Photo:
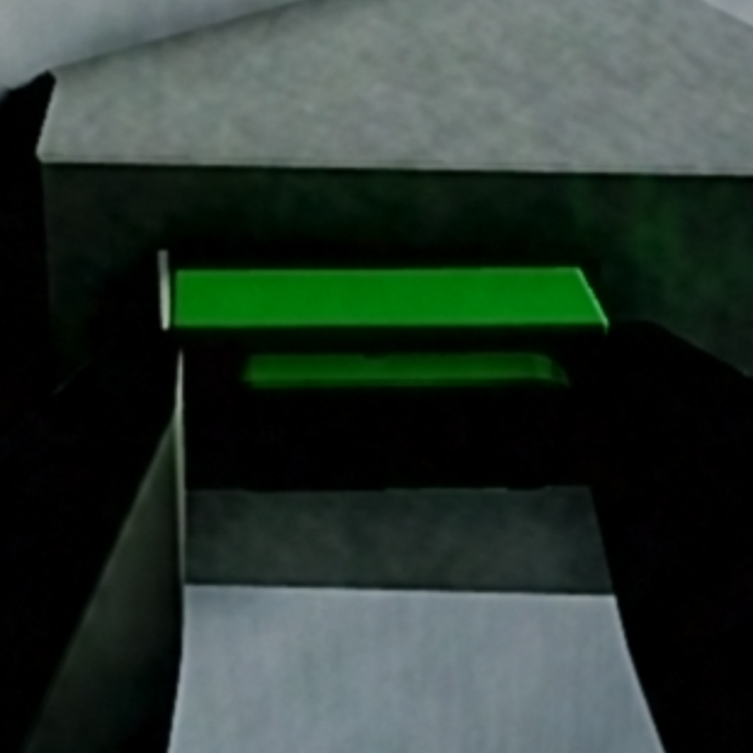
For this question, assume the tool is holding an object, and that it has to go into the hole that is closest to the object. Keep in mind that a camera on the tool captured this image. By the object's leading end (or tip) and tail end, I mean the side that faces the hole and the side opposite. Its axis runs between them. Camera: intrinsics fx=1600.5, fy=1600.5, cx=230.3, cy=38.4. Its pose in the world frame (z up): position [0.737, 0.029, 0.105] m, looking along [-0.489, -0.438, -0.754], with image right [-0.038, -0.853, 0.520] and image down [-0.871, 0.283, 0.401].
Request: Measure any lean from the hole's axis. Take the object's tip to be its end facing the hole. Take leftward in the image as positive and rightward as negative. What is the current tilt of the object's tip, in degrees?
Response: 3°
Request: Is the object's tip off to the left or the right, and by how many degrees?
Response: The left, 3°
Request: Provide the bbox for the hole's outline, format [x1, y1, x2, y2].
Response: [157, 249, 607, 444]
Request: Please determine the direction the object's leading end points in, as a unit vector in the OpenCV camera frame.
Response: [-0.01, -0.33, 0.94]
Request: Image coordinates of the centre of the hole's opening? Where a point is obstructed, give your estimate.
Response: [376, 350]
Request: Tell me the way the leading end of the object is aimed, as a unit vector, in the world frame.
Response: [-0.17, -0.50, -0.85]
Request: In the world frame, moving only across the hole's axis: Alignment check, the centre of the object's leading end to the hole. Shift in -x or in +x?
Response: -x
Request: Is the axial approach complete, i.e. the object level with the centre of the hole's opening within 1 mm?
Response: No
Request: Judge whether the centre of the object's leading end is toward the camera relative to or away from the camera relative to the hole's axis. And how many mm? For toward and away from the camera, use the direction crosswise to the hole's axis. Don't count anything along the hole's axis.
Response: Toward, 5.4 mm
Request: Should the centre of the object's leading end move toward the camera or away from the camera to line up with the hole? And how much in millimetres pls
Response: Away, 5.4 mm
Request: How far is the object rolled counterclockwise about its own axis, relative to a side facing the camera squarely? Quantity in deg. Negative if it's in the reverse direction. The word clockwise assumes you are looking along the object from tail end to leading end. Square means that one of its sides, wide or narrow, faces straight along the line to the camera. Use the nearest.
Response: -11
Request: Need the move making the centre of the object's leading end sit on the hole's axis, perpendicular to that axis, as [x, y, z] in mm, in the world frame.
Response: [-5.4, -0.1, 0.5]
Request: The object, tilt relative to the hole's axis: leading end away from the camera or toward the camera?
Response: Away
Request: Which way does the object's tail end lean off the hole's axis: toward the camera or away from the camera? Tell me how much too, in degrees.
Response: Toward, 6°
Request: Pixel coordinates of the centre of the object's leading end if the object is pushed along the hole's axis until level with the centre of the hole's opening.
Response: [372, 292]
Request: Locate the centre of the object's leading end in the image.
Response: [377, 345]
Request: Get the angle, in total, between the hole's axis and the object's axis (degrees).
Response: 7°
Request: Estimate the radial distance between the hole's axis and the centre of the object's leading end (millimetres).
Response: 5.4 mm
